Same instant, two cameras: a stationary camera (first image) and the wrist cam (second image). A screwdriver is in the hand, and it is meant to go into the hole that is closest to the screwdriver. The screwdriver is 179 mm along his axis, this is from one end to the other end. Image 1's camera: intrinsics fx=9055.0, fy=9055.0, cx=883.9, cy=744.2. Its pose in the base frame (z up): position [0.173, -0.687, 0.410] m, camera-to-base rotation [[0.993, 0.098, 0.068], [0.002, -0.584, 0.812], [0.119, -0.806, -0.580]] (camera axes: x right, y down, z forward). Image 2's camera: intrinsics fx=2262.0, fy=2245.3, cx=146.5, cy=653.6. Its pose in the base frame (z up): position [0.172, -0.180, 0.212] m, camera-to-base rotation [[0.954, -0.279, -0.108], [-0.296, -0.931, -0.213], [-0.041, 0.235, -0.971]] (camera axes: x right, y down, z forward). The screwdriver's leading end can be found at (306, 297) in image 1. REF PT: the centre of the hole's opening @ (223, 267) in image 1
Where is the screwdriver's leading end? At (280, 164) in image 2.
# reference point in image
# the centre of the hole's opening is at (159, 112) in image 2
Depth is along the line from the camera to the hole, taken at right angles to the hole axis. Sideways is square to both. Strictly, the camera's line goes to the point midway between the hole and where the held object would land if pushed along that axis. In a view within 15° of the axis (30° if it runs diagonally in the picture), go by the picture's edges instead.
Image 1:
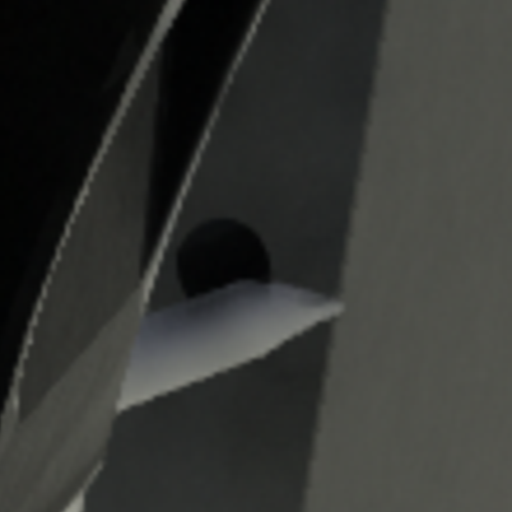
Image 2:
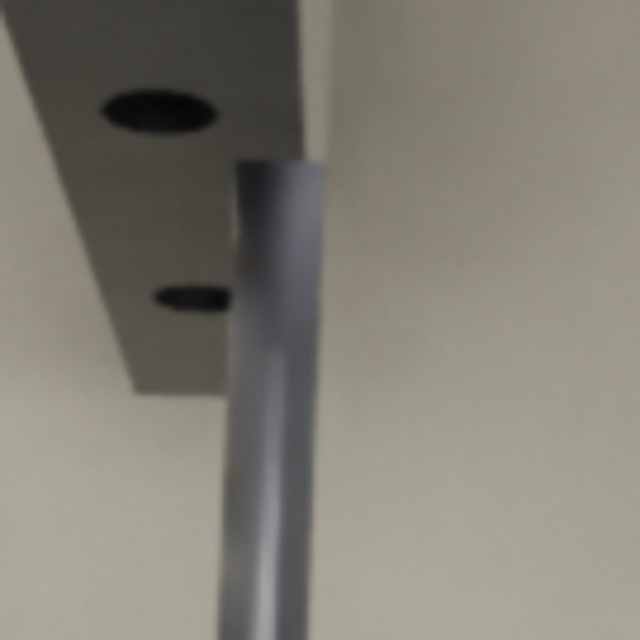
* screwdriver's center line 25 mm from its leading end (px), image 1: (183, 343)
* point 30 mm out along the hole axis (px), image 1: (67, 330)
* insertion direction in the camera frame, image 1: [0.26, -0.18, 0.95]
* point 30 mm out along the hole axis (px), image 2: (134, 631)
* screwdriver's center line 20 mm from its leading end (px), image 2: (267, 508)
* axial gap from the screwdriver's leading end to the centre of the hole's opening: 2.9 mm
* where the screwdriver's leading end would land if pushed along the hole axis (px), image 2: (282, 115)
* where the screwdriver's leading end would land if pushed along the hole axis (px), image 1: (320, 291)
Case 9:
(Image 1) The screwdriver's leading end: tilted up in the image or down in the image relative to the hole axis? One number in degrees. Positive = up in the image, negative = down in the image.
-0.9
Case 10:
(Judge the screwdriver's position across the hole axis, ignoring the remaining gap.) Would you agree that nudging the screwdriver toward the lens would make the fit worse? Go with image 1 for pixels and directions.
Yes
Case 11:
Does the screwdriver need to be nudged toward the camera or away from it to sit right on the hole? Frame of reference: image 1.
Away from it
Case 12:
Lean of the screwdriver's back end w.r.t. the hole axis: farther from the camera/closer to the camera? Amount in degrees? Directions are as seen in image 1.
closer, 0.9°
